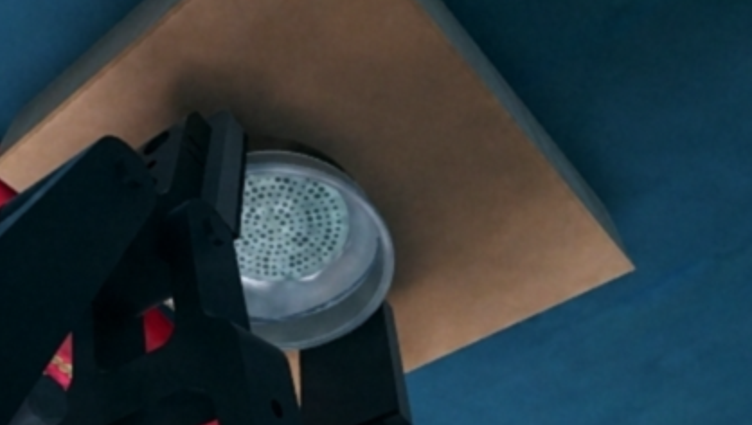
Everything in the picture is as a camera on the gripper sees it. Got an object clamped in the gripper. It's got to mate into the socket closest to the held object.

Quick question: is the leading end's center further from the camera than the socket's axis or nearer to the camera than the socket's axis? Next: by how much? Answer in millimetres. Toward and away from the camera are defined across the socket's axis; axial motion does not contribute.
nearer, 2.7 mm

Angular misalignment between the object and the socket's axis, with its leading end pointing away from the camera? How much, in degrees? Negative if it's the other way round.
4
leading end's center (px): [273, 224]
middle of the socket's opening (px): [255, 225]
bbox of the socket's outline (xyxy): [145, 134, 367, 302]
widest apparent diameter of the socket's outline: 223 px
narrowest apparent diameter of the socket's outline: 167 px
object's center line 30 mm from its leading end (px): [270, 316]
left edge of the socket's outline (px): [145, 219]
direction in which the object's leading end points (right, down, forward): [0.07, -0.55, 0.83]
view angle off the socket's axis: 42°
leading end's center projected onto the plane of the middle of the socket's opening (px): [273, 218]
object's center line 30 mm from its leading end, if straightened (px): [269, 325]
